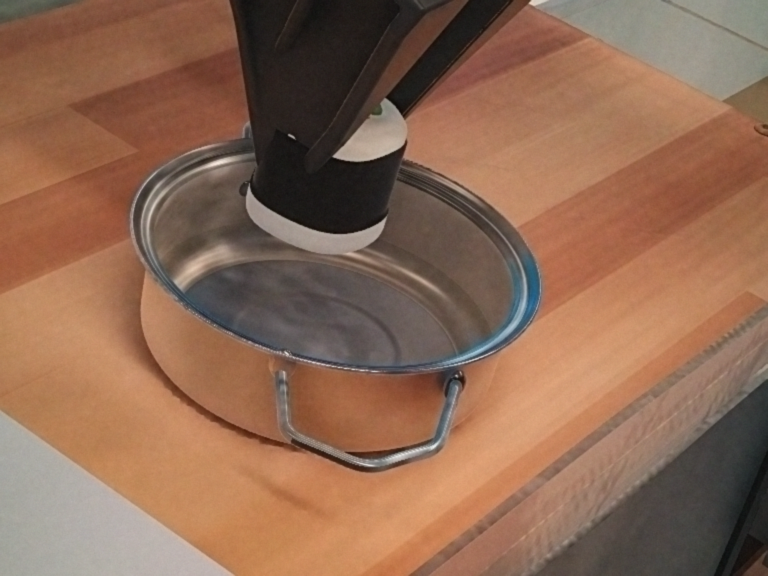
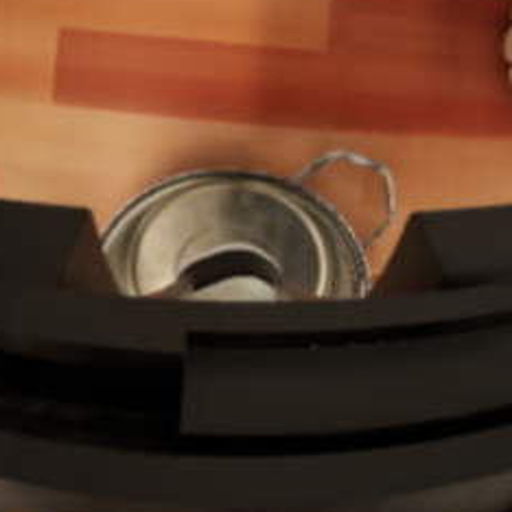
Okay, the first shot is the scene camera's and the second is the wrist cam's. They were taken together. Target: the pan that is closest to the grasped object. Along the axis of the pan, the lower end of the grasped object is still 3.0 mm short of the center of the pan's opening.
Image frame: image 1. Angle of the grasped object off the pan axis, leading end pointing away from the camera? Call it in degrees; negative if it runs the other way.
0
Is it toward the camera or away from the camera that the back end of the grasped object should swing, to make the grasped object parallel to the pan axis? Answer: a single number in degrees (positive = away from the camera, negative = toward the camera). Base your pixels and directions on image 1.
0
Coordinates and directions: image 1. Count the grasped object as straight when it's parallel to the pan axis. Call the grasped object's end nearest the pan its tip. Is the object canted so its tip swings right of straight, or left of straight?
Left
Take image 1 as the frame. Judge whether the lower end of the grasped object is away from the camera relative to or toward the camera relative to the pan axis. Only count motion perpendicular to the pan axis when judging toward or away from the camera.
Away
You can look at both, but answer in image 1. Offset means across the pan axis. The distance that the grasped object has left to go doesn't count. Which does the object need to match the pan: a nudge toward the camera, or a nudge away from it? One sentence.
It needs a nudge toward the camera.
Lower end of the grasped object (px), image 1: (313, 215)
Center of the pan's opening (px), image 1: (339, 243)
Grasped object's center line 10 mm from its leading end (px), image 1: (323, 180)
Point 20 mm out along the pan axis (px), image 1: (355, 171)
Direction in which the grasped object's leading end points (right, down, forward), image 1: [-0.25, 0.80, 0.54]
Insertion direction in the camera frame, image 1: [-0.20, 0.81, 0.54]
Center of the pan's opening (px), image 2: (227, 306)
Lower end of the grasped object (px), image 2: (230, 287)
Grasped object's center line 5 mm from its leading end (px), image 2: (230, 294)
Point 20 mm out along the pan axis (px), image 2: (227, 334)
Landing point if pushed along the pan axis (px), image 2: (230, 283)
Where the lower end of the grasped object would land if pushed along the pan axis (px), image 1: (311, 226)
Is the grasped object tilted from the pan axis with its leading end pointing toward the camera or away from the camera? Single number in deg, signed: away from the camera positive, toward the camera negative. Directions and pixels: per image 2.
-3
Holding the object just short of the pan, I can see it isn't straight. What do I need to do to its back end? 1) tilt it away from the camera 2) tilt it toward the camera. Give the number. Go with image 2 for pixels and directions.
2
